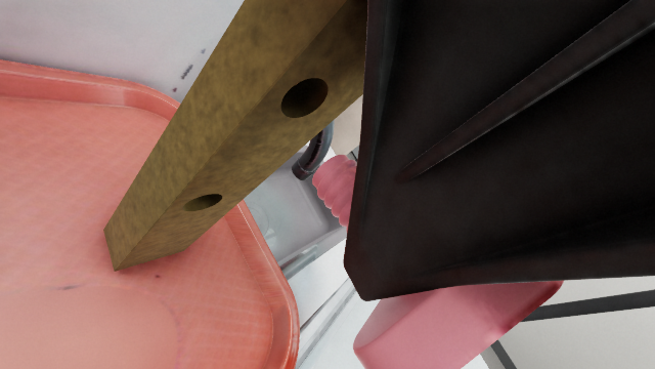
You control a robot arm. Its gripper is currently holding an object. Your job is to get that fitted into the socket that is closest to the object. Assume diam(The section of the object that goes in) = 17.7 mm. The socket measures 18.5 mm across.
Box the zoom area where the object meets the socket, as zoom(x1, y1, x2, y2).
zoom(160, 20, 490, 350)
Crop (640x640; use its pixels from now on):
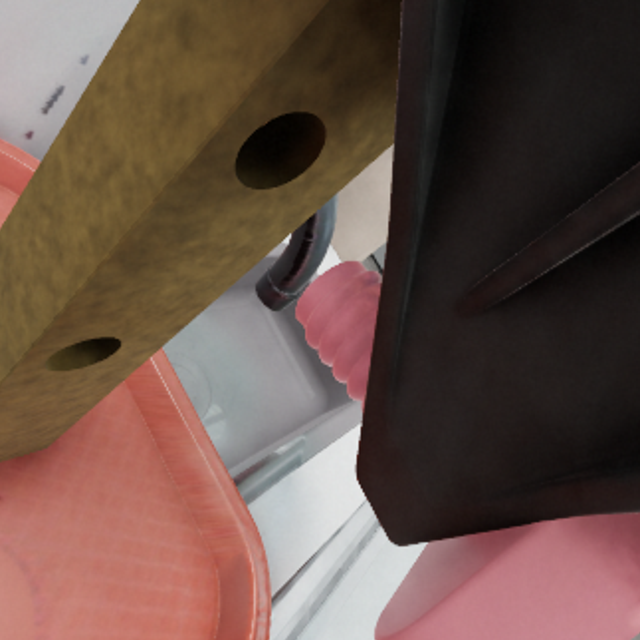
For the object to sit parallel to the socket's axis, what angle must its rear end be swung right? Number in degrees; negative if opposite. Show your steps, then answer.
Leading end at (326, 287)
50 mm back along its center line: (538, 536)
If it were straight, that would be at (476, 558)
The difference has a component of 63.1 px right
At about 6.76 px/mm, that's 63.1 / 6.76 = 9.3 mm
Its rear end leans asin(9.3 / 50) = 11° that way, so its leading end points left
Final answer: -11
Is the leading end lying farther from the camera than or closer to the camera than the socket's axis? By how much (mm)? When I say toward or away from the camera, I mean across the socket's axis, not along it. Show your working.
Leading end at (326, 287), socket at (281, 154)
Gap along the axis ≈ 24.7 mm
Pushed straight in, it lands at (267, 181)
Its miss has a component of 15.7 px farther from the camera
Scale that way ≈ 3.14 px/mm
Offset = 15.7 / 3.14 = 5.0 mm
Final answer: Farther, 5.0 mm
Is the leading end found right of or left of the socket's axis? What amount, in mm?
Left, 4.9 mm
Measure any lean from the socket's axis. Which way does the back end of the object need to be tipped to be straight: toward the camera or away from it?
The back end needs to be tipped away from the camera.
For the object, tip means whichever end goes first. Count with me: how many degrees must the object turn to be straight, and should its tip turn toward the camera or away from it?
6 degrees, toward the camera.
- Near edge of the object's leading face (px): (315, 273)
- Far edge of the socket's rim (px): (294, 179)
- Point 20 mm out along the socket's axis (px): (333, 243)
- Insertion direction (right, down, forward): [-0.47, -0.86, 0.22]
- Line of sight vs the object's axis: 68°
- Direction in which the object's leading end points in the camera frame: [-0.60, -0.73, 0.33]
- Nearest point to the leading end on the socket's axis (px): (346, 266)
